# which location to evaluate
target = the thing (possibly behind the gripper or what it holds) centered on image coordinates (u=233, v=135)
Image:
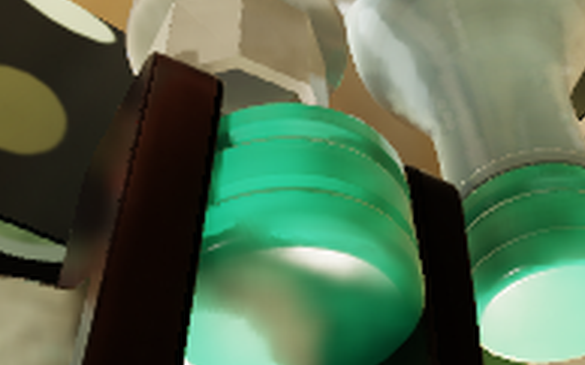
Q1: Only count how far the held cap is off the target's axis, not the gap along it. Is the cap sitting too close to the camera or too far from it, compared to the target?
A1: Too far
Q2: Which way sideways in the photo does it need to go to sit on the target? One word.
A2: left
